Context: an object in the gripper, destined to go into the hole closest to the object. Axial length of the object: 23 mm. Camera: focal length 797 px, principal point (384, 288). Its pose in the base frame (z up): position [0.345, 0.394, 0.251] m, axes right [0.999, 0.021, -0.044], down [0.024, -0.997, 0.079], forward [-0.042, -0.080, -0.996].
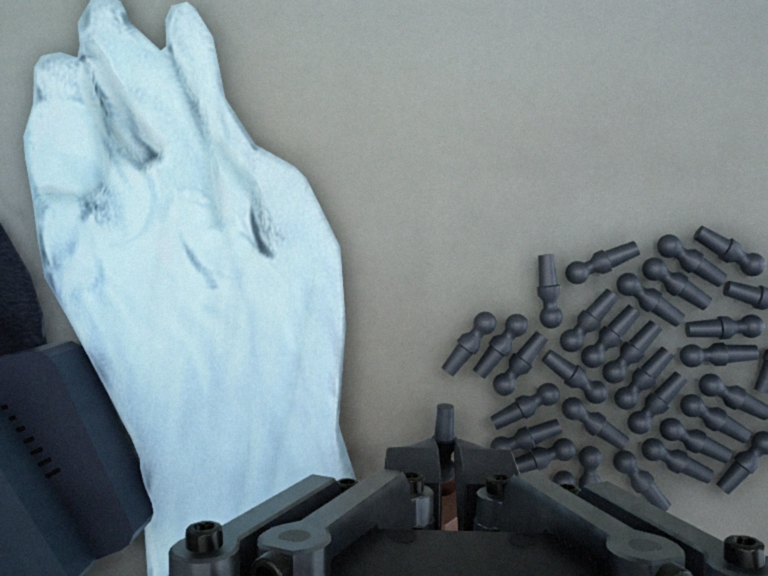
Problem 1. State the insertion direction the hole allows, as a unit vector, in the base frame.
[0.00, -0.92, -0.39]

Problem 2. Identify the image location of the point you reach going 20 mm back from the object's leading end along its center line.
(445, 416)

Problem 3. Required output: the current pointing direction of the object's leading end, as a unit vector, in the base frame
[0.00, -0.99, -0.15]

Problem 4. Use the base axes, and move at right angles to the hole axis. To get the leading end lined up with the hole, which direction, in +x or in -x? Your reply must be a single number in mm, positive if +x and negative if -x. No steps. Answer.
-0.5

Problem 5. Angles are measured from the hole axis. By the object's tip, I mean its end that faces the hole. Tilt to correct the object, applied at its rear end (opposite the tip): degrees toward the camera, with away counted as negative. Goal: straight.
14.2°

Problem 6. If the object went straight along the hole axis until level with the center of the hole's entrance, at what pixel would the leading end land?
(443, 481)

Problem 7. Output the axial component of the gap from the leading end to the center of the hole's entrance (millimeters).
0.3 mm

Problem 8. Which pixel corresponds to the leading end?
(443, 481)

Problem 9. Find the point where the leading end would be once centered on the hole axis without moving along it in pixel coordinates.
(441, 485)

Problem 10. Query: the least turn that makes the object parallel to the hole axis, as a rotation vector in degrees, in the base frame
[14, 0, 0]

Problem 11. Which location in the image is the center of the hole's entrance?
(441, 486)

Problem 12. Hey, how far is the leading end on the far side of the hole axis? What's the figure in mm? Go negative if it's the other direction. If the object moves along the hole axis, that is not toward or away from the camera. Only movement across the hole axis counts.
1.9

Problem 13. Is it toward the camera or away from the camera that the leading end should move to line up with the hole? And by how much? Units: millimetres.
Toward, 1.9 mm

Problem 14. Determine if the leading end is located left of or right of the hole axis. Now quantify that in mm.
Right, 0.4 mm

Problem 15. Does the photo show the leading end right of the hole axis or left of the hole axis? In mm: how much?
Right, 0.4 mm
